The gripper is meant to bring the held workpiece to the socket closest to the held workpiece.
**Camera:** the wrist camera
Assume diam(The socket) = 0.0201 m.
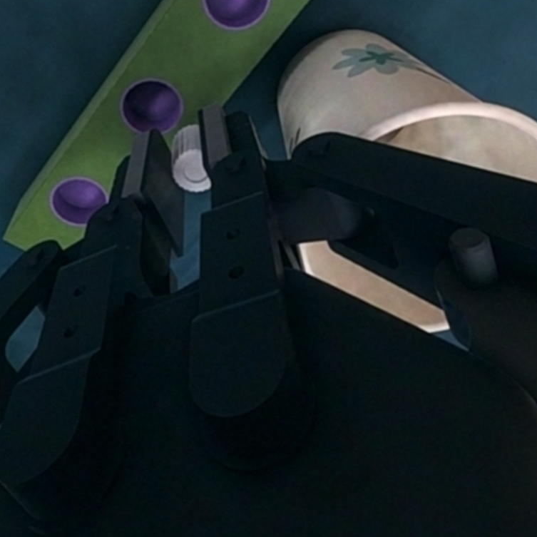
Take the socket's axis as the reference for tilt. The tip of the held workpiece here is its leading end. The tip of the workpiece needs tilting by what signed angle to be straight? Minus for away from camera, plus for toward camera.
+4°
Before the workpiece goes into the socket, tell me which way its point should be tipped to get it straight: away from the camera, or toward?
Toward
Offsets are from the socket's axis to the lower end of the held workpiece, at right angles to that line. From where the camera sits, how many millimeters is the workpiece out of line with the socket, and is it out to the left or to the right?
14.5 mm, to the right
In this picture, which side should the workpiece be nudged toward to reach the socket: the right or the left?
It should be nudged toward the left.
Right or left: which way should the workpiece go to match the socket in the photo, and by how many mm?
Left, 14.5 mm
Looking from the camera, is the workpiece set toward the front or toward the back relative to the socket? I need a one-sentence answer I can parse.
It is set toward the back.
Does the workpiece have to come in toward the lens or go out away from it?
in
